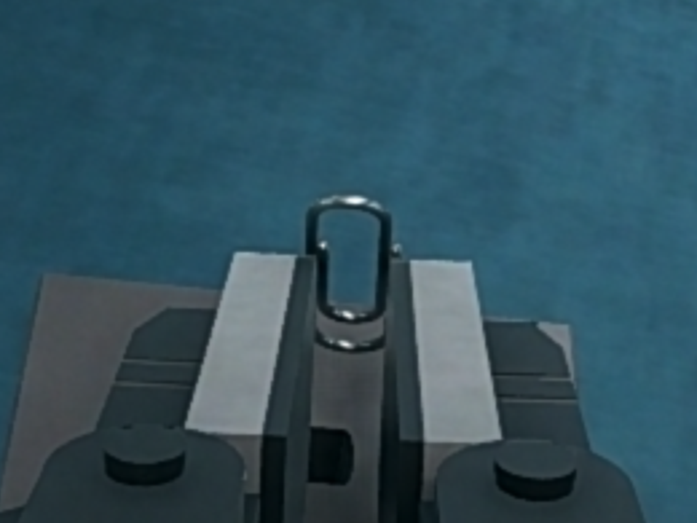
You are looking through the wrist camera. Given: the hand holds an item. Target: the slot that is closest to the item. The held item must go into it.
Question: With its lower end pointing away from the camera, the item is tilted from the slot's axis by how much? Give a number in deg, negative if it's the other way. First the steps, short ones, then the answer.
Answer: Lower end at (349, 349)
20 mm back along its center line: (352, 248)
If it were straight, that would be at (381, 194)
The difference has a component of 50.4 px closer to the camera
At about 8.69 px/mm, that's 50.4 / 8.69 = 5.8 mm
Its back end leans asin(5.8 / 20) = 17° that way, so its lower end points farther from the camera
=> +17
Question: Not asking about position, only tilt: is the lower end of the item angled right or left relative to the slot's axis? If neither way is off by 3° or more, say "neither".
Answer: Right
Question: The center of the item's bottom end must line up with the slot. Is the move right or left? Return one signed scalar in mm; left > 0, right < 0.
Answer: +4.2
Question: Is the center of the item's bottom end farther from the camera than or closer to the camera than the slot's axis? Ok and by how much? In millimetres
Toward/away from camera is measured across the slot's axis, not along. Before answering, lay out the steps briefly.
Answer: Lower end at (349, 349), slot at (281, 451)
Gap along the axis ≈ 3.3 mm
Pushed straight in, it lands at (344, 372)
Its miss has a component of 89.3 px farther from the camera
Scale that way ≈ 9.04 px/mm
Offset = 89.3 / 9.04 = 9.9 mm
=> 9.9 mm farther
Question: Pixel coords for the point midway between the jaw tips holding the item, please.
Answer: (346, 404)
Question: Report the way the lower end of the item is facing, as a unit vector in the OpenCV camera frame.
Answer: [-0.04, 0.61, 0.79]
